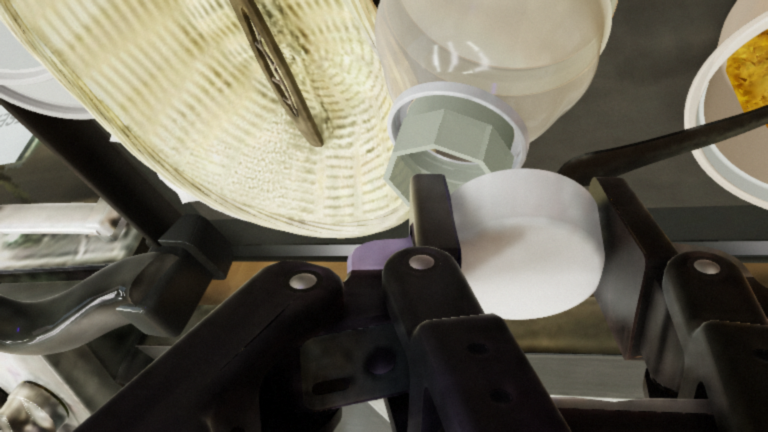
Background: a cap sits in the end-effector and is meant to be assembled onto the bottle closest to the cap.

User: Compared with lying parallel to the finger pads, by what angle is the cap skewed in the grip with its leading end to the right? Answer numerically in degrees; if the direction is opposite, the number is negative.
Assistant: +3
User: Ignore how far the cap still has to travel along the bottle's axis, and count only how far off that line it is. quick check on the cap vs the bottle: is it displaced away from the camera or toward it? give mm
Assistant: toward the camera, 6 mm
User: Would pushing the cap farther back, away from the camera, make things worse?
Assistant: No
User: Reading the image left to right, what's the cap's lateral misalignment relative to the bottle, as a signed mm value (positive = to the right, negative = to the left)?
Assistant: +18 mm
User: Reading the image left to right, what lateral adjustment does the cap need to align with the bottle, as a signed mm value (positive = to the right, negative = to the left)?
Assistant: -18 mm
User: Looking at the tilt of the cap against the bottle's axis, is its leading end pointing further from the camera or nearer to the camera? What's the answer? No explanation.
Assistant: further
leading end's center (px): [517, 223]
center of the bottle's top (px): [443, 186]
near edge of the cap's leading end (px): [531, 167]
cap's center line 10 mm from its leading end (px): [519, 260]
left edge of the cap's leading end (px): [437, 216]
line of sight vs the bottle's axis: 55 degrees
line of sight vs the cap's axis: 50 degrees
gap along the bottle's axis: 9 mm
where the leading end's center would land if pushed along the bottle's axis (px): [523, 189]
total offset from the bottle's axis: 18 mm
